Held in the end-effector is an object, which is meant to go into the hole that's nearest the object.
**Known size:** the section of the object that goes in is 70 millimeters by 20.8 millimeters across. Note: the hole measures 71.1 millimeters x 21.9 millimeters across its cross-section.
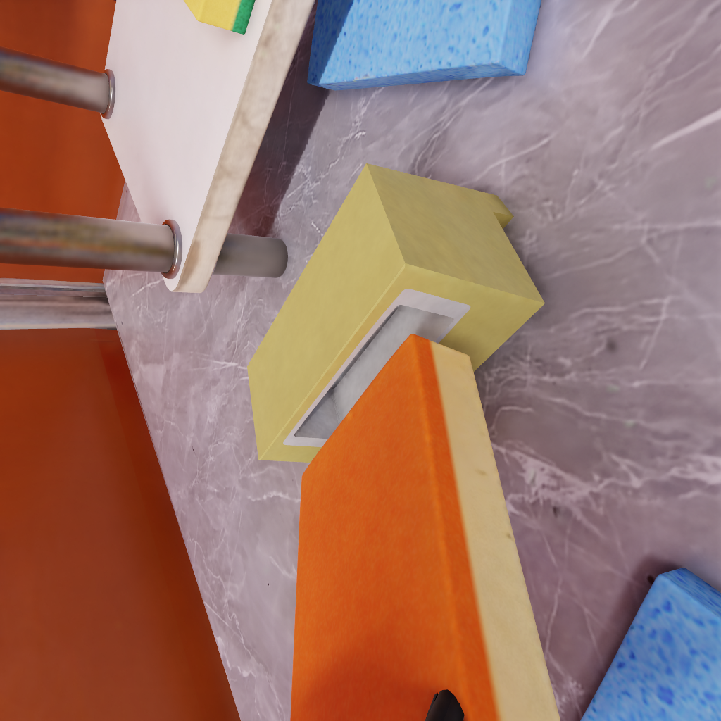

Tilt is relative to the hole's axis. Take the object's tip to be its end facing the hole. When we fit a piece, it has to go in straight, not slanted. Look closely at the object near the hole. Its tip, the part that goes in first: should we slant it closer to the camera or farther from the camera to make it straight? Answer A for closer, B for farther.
A

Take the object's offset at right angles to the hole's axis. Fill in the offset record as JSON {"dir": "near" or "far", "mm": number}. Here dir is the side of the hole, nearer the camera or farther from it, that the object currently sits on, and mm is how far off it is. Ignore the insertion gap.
{"dir": "near", "mm": 2}

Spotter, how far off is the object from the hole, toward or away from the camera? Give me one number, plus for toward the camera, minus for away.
+2 mm

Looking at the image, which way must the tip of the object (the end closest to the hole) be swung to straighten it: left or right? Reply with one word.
left

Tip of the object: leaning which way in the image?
Right

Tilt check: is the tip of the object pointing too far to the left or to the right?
right
